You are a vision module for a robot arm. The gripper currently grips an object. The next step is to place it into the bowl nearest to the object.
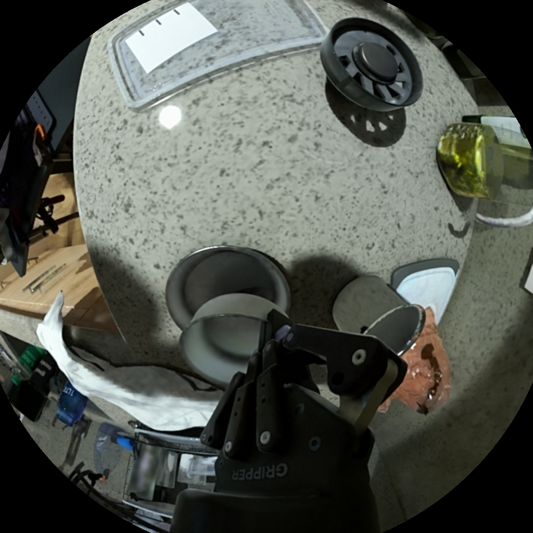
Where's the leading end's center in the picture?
(243, 328)
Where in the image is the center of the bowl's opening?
(226, 307)
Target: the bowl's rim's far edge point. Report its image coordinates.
(226, 348)
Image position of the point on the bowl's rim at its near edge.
(228, 249)
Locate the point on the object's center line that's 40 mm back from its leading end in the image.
(239, 359)
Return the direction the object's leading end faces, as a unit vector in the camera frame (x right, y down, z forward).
[0.02, -0.45, 0.89]
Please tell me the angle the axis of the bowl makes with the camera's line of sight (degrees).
37°
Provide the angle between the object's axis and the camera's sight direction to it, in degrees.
45°
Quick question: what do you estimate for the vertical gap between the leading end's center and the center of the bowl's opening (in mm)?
12.1 mm
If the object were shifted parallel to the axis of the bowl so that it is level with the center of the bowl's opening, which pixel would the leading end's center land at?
(243, 321)
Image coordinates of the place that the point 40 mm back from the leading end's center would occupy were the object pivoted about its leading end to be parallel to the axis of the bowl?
(244, 358)
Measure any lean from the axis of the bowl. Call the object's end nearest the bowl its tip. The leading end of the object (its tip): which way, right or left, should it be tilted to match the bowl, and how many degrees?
Left, 7°
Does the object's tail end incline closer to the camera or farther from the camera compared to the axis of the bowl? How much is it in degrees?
Farther, 2°
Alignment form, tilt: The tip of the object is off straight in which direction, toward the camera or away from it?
The tip is off straight by 2° toward the camera.
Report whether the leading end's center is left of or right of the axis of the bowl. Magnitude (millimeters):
Right, 18.6 mm
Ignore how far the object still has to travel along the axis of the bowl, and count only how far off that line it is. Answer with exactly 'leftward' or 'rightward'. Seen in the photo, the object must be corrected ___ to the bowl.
leftward
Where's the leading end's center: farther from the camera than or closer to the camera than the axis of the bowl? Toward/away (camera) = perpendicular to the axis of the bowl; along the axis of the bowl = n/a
Farther
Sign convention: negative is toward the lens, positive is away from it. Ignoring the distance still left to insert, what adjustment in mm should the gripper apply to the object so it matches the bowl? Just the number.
-18.1
